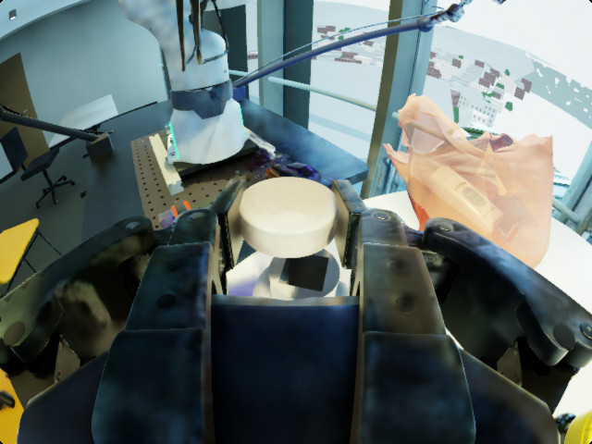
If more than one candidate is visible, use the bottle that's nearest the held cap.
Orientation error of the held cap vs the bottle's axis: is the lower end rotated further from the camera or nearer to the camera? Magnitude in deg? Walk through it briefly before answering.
Lower end at [288, 224]
10 mm back along its center line: [288, 204]
If it were straight, that would be at [288, 205]
The difference has a component of 1.6 px further from the camera
At about 1.63 px/mm, that's 1.6 / 1.63 = 1.0 mm
Its back end leans asin(1.0 / 10) = 6° that way, so its lower end points nearer to the camera
Answer: nearer, 6°

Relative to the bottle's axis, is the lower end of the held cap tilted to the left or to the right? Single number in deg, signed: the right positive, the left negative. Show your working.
Lower end at [288, 224]
10 mm back along its center line: [288, 204]
If it were straight, that would be at [288, 205]
The difference has a component of 0.2 px to the left
At about 2.56 px/mm, that's 0.2 / 2.56 = 0.1 mm
Its back end leans asin(0.1 / 10) = 1° that way, so its lower end points to the right
Answer: +1

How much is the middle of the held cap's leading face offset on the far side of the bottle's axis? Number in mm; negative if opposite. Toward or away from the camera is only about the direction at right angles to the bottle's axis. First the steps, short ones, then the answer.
Lower end at [288, 224], bottle at [304, 269]
Gap along the axis ≈ 27.5 mm
Pushed straight on, it lands at [287, 264]
Its miss has a component of 4.2 px further from the camera
Scale that way ≈ 1.63 px/mm
Offset = 4.2 / 1.63 = 2.6 mm
Answer: +2.6

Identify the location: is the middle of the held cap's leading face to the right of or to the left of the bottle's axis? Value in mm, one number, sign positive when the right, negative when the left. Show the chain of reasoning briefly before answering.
Lower end at [288, 224], bottle at [304, 269]
Gap along the axis ≈ 27.5 mm
Pushed straight on, it lands at [287, 264]
Its miss has a component of 17.0 px to the left
Scale that way ≈ 2.04 px/mm
Offset = 17.0 / 2.04 = 8.3 mm
Answer: -8.3
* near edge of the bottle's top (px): [303, 300]
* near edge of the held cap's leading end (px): [284, 259]
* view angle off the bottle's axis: 36°
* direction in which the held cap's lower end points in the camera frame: [-0.03, 0.79, 0.61]
